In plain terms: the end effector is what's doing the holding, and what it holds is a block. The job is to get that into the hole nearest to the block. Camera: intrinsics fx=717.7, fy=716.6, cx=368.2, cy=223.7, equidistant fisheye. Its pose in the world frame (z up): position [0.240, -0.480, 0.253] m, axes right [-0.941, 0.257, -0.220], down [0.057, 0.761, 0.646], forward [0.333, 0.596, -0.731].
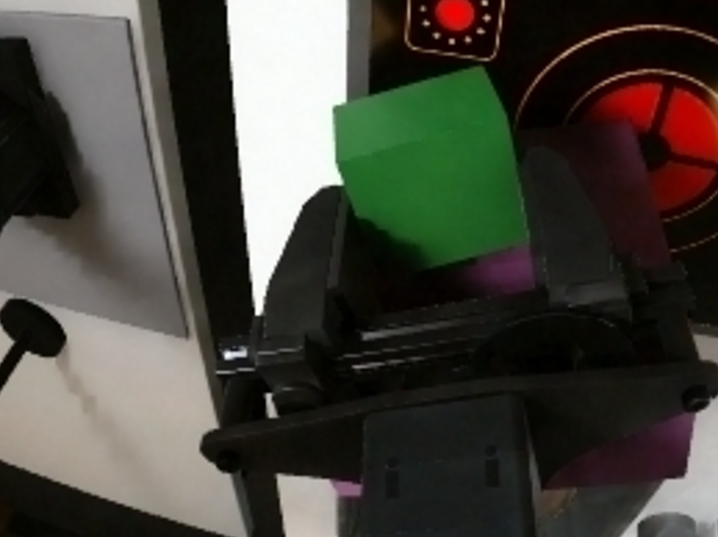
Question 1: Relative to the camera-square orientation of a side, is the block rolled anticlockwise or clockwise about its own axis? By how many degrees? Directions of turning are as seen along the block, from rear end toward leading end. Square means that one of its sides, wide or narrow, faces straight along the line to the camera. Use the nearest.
clockwise, 1°
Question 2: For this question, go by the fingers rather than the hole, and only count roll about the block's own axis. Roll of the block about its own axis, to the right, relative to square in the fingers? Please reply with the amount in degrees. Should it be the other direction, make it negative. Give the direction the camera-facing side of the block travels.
+7
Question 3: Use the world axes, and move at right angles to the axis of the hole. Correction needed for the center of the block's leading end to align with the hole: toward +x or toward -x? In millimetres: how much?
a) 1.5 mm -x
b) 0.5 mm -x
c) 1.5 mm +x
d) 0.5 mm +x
a
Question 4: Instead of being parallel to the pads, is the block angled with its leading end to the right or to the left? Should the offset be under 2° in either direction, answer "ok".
ok
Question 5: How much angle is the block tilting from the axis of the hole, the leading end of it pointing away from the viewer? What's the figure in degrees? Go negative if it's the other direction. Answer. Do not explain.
0
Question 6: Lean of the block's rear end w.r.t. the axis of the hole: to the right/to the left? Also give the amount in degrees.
left, 1°
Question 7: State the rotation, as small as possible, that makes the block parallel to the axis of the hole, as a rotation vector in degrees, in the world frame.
[1, 0, -1]
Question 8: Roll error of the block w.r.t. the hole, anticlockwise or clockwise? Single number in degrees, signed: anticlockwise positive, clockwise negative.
+12
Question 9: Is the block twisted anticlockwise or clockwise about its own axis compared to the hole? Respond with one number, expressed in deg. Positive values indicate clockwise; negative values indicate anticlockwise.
-12
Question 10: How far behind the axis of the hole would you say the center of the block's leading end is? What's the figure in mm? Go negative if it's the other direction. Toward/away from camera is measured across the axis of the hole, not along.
+21.7
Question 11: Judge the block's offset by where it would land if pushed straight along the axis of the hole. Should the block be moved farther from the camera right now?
No
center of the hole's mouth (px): (446, 311)
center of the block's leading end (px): (447, 229)
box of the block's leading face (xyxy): [373, 181, 531, 281]
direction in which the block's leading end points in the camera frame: [0.28, 0.75, 0.60]
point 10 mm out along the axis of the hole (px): (438, 282)
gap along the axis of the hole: 7.2 mm
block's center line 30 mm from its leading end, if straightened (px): (423, 132)
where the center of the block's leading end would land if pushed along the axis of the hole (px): (452, 249)
